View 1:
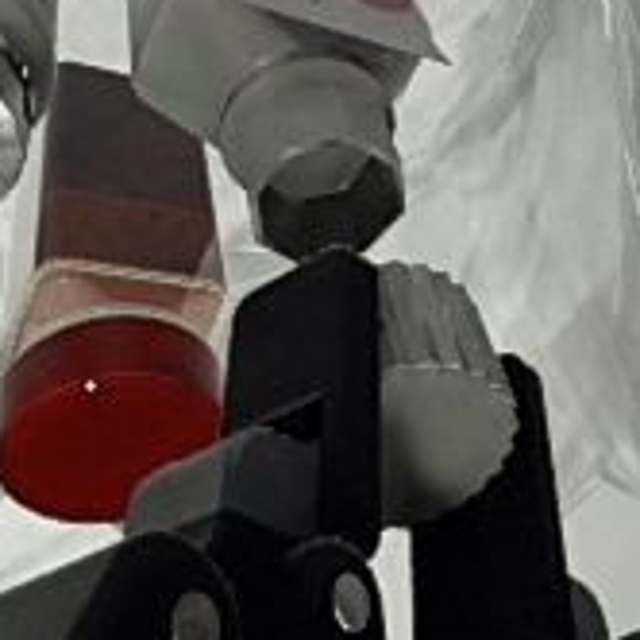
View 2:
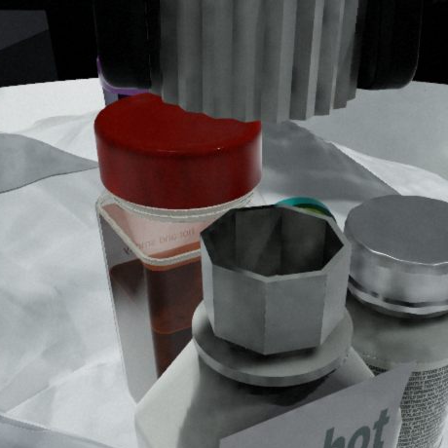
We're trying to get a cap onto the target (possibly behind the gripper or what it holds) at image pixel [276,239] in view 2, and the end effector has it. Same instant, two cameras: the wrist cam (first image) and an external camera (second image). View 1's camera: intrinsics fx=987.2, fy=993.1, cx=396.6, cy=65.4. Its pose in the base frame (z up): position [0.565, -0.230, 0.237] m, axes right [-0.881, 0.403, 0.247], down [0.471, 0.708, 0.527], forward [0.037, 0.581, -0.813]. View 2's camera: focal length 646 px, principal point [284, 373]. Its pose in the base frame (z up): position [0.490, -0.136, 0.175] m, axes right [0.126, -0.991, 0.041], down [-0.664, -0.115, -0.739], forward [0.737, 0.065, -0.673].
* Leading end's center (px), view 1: [370, 347]
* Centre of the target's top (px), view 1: [329, 203]
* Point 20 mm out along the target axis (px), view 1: [355, 290]
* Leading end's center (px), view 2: [250, 80]
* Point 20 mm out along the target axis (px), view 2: [280, 129]
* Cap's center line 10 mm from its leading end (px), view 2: [253, 8]
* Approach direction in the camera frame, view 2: [-0.04, 0.74, 0.67]
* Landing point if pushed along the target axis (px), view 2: [249, 232]
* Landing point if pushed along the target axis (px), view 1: [334, 226]

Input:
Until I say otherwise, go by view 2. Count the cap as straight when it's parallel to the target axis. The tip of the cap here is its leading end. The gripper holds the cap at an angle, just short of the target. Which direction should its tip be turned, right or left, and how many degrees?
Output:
Right, 2 degrees

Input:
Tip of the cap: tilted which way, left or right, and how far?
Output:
2° to the left

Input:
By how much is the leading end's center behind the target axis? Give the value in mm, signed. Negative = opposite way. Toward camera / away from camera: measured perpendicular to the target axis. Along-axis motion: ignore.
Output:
2

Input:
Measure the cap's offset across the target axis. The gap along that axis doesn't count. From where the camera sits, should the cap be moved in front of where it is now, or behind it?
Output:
in front

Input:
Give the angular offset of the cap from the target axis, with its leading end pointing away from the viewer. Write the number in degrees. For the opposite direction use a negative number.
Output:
0
